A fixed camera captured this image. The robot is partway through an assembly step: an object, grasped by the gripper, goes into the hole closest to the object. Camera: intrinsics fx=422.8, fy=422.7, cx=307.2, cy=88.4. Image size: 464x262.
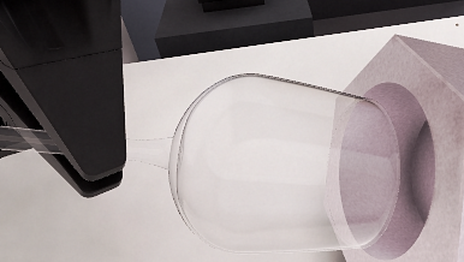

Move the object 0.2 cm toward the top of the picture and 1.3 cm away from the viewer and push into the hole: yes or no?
No. That move goes the wrong way. Move the object 0.2 cm toward the top of the picture and 1.3 cm toward the viewer. Then push it straight in.
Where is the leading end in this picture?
(358, 170)
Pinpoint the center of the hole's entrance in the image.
(378, 167)
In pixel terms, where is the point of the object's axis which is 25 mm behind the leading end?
(295, 165)
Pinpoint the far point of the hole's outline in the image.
(339, 165)
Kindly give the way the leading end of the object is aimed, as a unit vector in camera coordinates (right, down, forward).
[0.92, 0.15, 0.36]
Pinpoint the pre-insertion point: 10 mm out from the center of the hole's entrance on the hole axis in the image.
(352, 165)
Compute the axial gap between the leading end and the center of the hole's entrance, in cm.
0.1 cm
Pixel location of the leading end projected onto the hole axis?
(376, 167)
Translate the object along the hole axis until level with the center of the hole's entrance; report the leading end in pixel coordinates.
(359, 170)
